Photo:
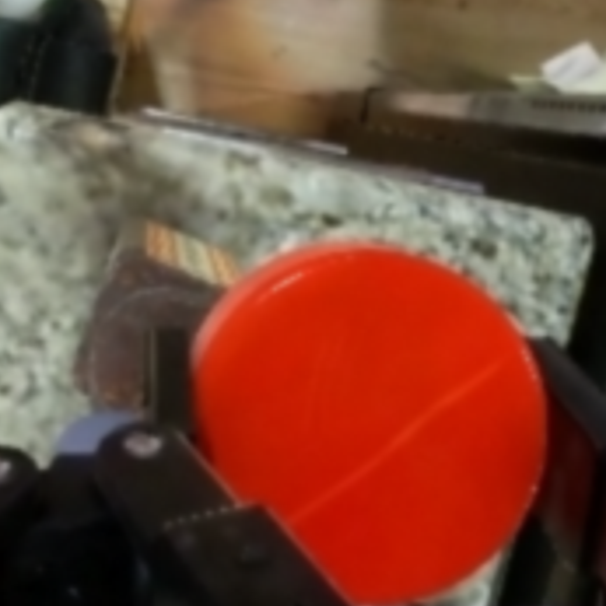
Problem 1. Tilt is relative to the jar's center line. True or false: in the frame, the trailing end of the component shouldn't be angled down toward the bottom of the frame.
False
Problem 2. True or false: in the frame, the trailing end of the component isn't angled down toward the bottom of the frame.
True
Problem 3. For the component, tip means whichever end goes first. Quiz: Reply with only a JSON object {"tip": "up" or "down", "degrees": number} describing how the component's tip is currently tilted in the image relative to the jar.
{"tip": "down", "degrees": 6}
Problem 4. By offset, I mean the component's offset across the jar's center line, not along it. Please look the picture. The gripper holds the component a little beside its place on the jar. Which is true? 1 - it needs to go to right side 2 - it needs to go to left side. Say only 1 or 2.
2
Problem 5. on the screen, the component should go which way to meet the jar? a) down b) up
a
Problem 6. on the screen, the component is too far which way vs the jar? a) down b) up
b
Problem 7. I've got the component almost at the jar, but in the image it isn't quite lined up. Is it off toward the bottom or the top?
top
